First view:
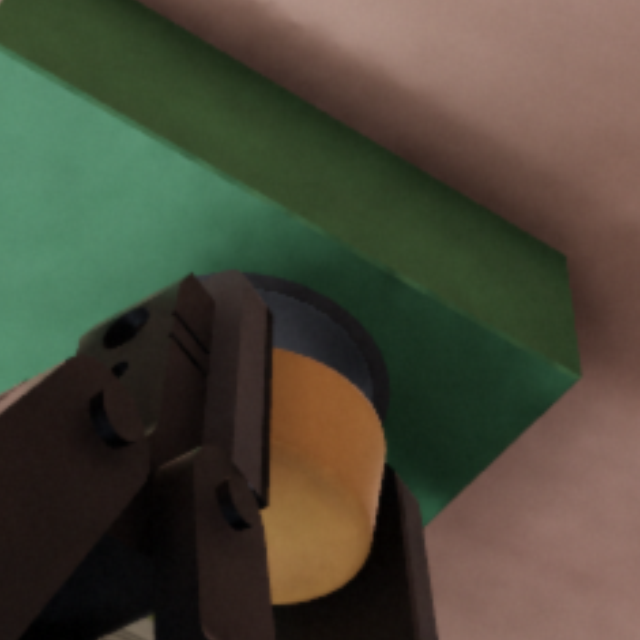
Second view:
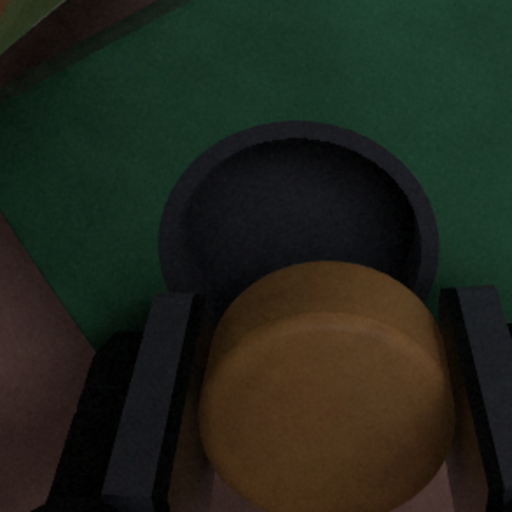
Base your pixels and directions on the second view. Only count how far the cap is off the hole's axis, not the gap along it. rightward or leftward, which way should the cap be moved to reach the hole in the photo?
leftward
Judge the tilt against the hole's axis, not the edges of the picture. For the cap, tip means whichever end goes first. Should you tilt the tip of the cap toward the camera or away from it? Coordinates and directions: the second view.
toward
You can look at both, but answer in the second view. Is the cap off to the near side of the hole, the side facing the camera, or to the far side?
far
